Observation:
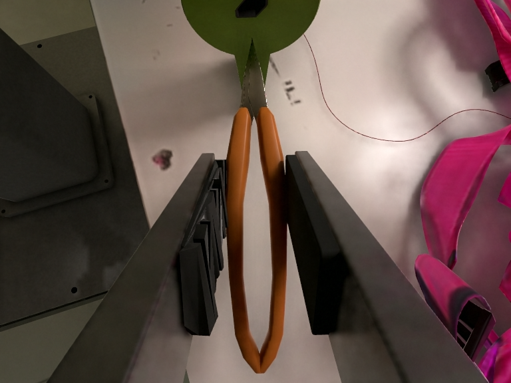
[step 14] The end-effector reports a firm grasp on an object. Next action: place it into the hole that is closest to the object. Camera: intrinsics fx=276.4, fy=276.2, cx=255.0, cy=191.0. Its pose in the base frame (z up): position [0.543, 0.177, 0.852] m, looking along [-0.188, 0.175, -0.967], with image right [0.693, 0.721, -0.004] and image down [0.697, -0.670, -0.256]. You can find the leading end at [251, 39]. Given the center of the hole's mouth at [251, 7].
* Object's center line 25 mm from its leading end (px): [253, 107]
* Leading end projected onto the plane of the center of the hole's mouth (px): [251, 28]
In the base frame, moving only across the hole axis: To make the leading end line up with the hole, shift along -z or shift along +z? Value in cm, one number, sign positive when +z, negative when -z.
0.8
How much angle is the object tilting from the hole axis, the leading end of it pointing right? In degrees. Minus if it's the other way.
0.3
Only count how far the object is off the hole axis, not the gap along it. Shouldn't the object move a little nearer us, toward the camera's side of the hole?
Yes
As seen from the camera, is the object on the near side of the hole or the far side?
far
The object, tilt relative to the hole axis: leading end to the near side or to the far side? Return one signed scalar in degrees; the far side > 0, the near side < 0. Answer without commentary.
-6.4
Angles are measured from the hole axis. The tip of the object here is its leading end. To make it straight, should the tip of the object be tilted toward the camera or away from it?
The tip should be tilted 6.4° away from the camera.
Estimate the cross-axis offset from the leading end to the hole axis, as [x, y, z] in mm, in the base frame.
[0.0, 0.0, 8.1]
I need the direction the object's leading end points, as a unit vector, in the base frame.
[-0.73, 0.67, 0.11]
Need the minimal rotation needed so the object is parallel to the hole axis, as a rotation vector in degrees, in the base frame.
[-4, -5, 0]
